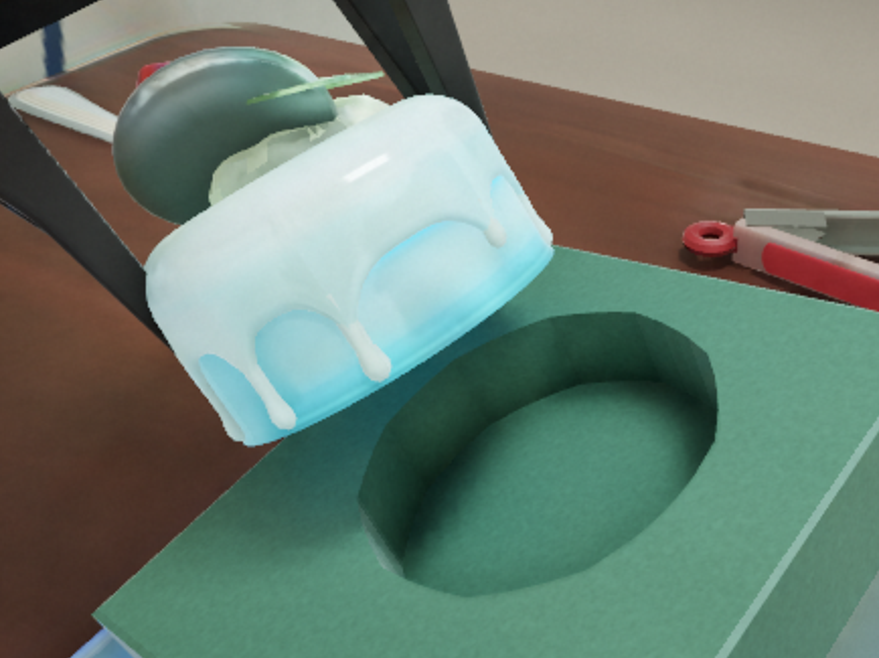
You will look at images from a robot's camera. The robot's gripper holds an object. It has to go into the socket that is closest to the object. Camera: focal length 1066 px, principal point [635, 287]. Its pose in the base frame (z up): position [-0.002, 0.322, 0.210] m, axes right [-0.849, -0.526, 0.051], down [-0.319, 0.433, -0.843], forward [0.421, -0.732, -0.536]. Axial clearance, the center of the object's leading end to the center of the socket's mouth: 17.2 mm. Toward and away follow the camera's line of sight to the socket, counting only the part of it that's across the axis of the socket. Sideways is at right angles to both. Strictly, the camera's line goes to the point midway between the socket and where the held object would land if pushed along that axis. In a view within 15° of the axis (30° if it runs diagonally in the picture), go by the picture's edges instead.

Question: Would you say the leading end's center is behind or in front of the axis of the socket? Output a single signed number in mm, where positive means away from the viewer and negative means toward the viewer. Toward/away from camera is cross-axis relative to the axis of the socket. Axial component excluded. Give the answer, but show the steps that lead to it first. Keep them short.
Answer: Leading end at [402, 340], socket at [535, 435]
Gap along the axis ≈ 17.2 mm
Pushed straight in, it lands at [439, 404]
Its miss has a component of 72.9 px away from the viewer
Scale that way ≈ 3.22 px/mm
Offset = 72.9 / 3.22 = 22.6 mm
Answer: 22.6

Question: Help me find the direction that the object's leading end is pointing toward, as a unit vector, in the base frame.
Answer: [-0.60, -0.05, -0.80]

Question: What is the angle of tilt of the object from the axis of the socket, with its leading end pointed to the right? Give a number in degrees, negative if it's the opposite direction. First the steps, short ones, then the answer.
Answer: Leading end at [402, 340]
50 mm back along its center line: [249, 106]
If it were straight, that would be at [271, 110]
The difference has a component of 22.3 px to the left
At about 6.07 px/mm, that's 22.3 / 6.07 = 3.7 mm
Its back end leans asin(3.7 / 50) = 4° that way, so its leading end points to the right
Answer: 4

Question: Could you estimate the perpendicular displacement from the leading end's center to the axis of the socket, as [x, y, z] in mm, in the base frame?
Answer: [-25.3, 2.5, 6.4]

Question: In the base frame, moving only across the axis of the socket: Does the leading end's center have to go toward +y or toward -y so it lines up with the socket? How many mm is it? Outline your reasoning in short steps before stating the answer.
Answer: Move to the right ≈ 13.1 mm, along [-0.51, -0.79, 0.34]
Move away from the viewer ≈ -22.7 mm, along [0.82, -0.57, -0.08]
y: 13.1 × -0.79 + -22.7 × -0.57 = 2.6 mm
Answer: +y, 2.6 mm

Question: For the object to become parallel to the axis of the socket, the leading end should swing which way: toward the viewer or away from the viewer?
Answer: away

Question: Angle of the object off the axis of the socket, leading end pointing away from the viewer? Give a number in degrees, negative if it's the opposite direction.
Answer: -23
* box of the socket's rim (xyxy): [357, 312, 717, 596]
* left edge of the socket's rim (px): [360, 532]
